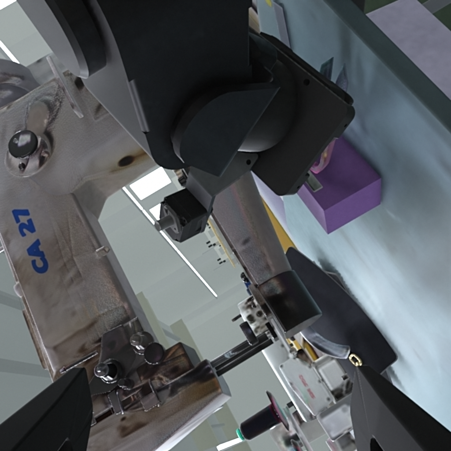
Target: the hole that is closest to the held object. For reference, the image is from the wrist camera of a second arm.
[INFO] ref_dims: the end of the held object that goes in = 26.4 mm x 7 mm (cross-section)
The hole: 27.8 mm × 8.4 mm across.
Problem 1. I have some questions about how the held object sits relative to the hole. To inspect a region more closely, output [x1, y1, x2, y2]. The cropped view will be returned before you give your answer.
[240, 130, 340, 230]
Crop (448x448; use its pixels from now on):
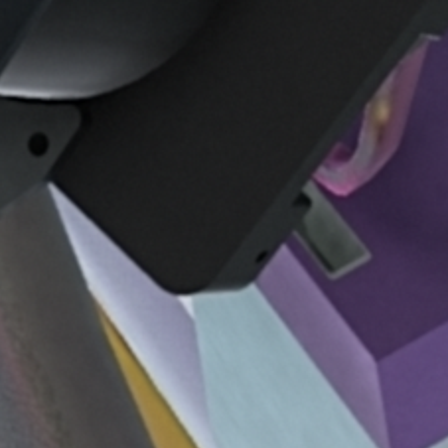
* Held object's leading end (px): [324, 168]
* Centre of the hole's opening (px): [310, 216]
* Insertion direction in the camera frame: [0.26, 0.49, 0.83]
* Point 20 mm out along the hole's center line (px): [298, 155]
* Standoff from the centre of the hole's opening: 9.8 mm
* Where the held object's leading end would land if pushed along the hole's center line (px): [330, 197]

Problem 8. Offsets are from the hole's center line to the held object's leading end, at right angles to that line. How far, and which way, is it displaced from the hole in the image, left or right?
4.3 mm right

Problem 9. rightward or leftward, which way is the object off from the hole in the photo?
rightward

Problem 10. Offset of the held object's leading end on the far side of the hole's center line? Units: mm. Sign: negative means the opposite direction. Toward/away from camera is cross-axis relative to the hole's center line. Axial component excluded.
3.5

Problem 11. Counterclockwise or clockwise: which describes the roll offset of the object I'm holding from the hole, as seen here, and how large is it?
Counterclockwise, 13°.

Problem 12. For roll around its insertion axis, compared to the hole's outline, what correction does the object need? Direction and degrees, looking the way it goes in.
Clockwise 13°

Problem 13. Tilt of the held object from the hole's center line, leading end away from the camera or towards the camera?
Towards
